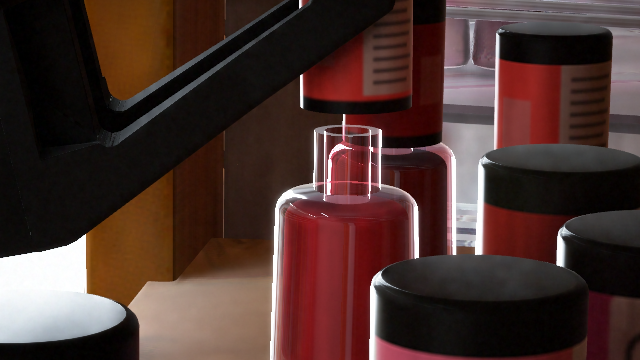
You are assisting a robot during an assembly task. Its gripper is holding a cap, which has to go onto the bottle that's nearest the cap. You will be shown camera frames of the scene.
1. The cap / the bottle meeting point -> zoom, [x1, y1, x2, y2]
[260, 10, 430, 180]
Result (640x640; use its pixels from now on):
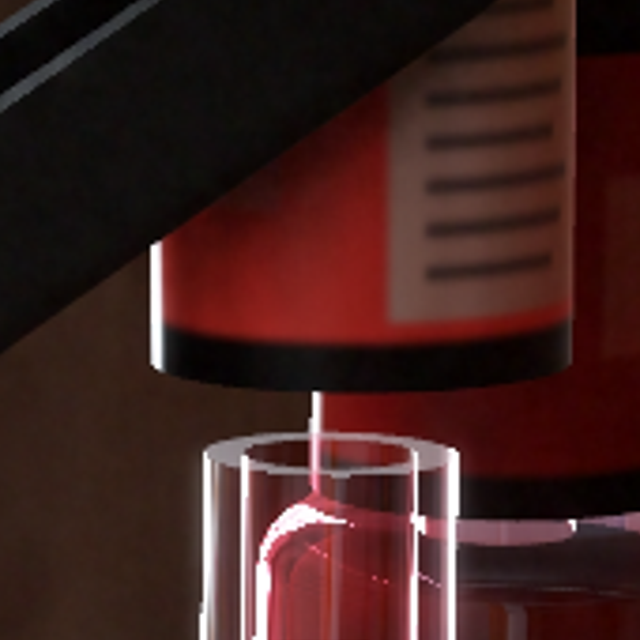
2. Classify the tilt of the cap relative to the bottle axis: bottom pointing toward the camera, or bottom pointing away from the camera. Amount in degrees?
1 deg toward
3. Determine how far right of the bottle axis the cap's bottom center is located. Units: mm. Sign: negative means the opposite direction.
2
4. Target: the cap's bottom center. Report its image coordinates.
[362, 360]
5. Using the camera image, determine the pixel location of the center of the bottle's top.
[330, 453]
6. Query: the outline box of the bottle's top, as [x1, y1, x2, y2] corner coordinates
[202, 432, 459, 476]
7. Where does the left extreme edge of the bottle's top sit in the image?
[202, 452]
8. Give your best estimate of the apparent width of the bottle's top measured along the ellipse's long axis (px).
256
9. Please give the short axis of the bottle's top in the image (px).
44
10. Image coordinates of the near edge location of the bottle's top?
[330, 476]
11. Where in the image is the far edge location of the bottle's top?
[331, 432]
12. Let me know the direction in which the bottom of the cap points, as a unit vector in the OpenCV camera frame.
[0.01, 0.98, 0.19]
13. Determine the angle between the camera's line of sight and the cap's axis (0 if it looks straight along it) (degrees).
81
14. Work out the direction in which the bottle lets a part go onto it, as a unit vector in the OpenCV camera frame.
[-0.01, 0.98, 0.20]
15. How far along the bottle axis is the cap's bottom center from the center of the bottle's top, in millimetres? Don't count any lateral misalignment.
4 mm
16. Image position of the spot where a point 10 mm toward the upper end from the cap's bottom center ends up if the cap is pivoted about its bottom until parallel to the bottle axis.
[365, 168]
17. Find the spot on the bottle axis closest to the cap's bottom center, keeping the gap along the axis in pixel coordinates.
[332, 371]
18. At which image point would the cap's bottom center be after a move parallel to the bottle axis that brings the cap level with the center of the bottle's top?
[361, 443]
